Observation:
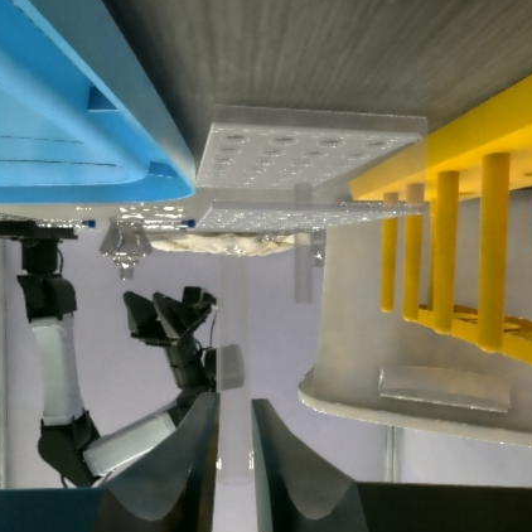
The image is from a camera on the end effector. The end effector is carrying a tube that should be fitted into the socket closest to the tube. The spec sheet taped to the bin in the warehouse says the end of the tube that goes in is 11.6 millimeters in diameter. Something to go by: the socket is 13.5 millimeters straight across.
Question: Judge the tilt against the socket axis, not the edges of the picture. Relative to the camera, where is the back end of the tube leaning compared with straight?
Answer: Toward the camera
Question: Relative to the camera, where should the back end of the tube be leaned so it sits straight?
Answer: Away from the camera
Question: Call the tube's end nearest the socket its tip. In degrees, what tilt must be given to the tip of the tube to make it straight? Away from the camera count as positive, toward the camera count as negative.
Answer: -13°
